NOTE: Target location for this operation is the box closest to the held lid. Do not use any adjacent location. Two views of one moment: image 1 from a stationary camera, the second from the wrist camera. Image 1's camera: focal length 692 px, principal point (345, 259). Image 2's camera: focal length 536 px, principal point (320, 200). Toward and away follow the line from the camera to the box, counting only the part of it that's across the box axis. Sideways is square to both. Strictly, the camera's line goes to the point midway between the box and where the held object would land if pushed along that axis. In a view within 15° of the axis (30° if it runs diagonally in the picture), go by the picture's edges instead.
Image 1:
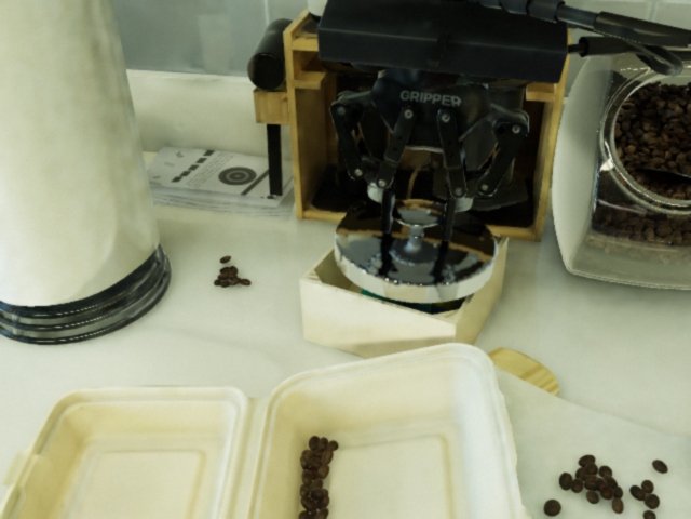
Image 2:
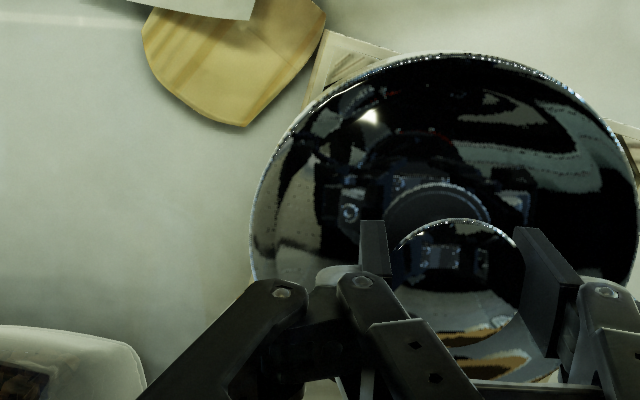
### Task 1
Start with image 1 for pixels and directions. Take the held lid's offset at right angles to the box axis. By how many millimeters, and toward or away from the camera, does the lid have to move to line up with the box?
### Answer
12.3 mm away from the camera.

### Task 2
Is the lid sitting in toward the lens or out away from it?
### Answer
in

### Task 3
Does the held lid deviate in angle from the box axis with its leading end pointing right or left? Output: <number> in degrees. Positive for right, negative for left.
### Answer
-3

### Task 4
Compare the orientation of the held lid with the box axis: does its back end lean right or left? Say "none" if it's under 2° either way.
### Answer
right

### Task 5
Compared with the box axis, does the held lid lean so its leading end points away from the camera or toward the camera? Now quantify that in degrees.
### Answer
1° toward

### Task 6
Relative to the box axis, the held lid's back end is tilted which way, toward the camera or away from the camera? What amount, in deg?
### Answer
1° away
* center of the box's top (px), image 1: (408, 257)
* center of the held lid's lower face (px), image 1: (413, 254)
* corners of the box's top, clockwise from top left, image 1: (369, 203), (508, 236), (457, 325), (298, 279)
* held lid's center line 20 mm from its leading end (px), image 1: (416, 233)
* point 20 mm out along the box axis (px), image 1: (408, 236)
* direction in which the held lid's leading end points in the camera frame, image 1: [-0.04, 0.83, 0.55]
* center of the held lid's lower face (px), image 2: (432, 233)
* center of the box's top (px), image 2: (439, 251)
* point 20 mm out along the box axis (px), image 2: (451, 274)
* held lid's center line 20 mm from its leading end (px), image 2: (441, 257)
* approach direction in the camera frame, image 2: [-0.01, -0.31, 0.95]
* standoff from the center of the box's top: 10.7 mm
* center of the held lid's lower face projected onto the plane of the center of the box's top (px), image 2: (426, 222)
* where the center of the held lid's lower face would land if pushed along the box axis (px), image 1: (413, 265)

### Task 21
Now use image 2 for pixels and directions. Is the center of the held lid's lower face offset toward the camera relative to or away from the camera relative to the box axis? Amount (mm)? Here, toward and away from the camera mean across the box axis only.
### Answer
13.1 mm toward

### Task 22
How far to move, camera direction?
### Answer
13.1 mm away from the camera.
